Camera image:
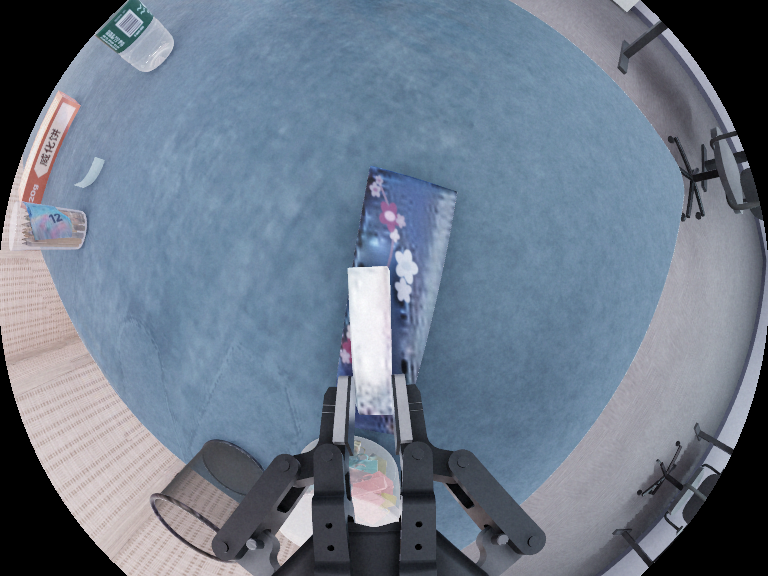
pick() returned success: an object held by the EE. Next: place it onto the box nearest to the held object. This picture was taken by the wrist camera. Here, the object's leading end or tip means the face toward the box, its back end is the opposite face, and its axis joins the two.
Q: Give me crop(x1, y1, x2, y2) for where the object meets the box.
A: crop(120, 0, 570, 450)
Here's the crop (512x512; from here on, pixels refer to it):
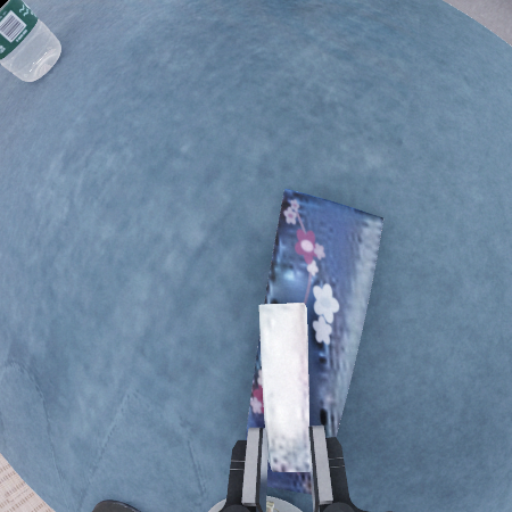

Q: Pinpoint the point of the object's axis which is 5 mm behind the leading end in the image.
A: [285, 392]

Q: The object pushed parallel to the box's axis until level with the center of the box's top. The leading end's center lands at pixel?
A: [287, 381]

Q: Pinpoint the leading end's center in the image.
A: [285, 389]

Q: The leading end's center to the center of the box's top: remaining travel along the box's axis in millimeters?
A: Hard to tell from nearly end-on: roughly 12 to 29 mm. A side view would help.

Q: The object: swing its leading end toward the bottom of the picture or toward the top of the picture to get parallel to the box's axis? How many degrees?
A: up, 1 degree

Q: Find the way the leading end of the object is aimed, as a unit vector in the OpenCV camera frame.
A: [-0.02, -0.06, 1.00]

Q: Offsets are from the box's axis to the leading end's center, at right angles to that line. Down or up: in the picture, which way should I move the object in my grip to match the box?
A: up

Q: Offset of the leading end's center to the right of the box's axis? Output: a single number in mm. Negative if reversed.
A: -8.6

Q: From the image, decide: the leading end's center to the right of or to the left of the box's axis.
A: left

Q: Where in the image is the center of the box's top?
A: [303, 353]
